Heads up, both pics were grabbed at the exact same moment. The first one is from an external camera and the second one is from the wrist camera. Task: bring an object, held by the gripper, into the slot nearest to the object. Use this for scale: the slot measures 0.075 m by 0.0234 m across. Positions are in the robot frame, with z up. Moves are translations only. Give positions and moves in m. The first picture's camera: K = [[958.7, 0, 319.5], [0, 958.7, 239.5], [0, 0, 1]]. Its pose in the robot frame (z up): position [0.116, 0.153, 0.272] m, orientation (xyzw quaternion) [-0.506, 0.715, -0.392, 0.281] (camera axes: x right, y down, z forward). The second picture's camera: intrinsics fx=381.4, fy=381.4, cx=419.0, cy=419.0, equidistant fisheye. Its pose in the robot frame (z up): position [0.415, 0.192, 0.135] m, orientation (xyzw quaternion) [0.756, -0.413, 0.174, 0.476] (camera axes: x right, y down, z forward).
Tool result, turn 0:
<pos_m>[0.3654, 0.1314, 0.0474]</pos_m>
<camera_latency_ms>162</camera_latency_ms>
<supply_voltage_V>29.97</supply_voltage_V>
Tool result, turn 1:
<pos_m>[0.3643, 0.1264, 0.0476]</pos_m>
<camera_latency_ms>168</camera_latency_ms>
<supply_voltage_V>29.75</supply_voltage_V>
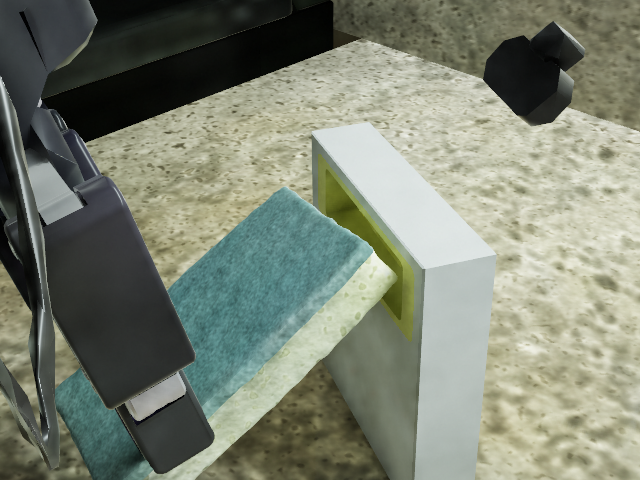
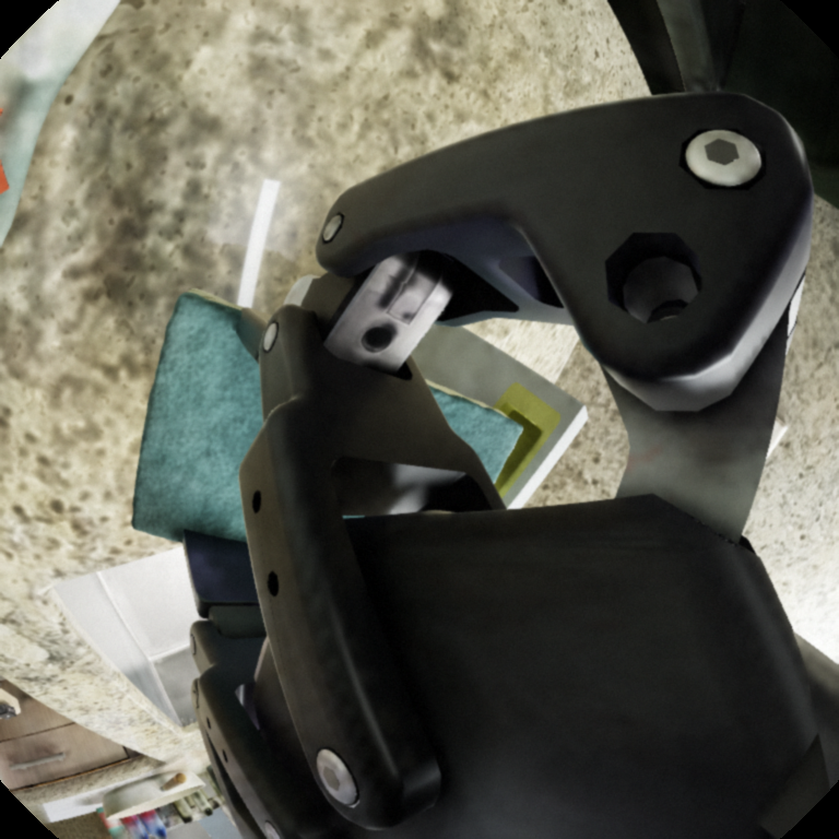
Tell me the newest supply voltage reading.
29.75 V
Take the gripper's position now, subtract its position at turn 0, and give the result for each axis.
[-0.0011, -0.0050, 0.0002]
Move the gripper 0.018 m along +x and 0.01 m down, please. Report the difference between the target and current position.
[0.0180, 0.0000, -0.0100]
